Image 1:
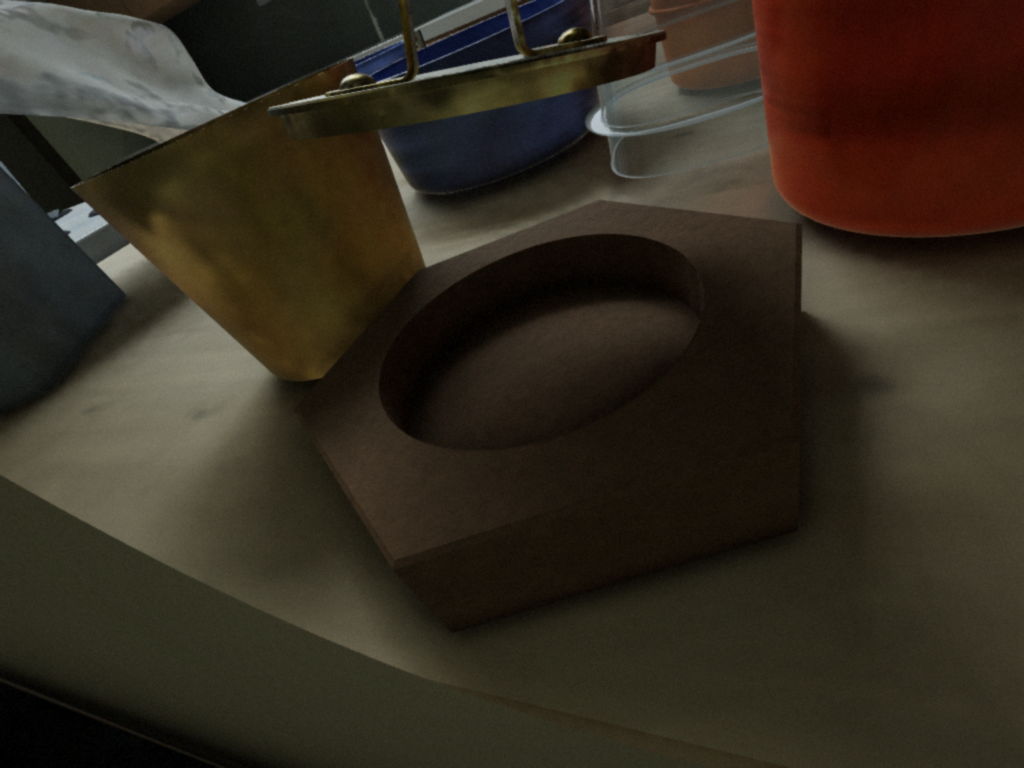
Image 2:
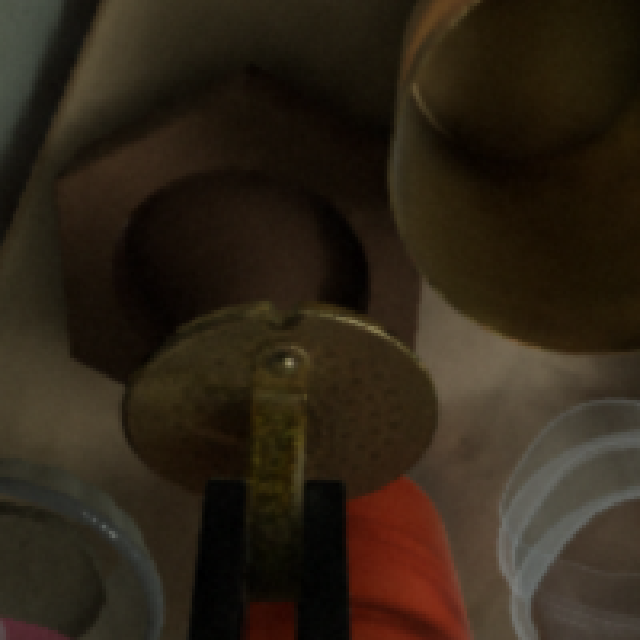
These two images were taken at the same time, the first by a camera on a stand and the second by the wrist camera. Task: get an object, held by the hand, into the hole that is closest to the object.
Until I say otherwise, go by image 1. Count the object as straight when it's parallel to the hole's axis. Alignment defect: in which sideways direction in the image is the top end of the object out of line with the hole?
Right

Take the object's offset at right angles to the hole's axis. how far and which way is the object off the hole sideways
4 mm right

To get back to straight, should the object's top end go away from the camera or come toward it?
Toward

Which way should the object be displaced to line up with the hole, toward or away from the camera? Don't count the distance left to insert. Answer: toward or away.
toward

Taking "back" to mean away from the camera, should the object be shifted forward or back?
forward
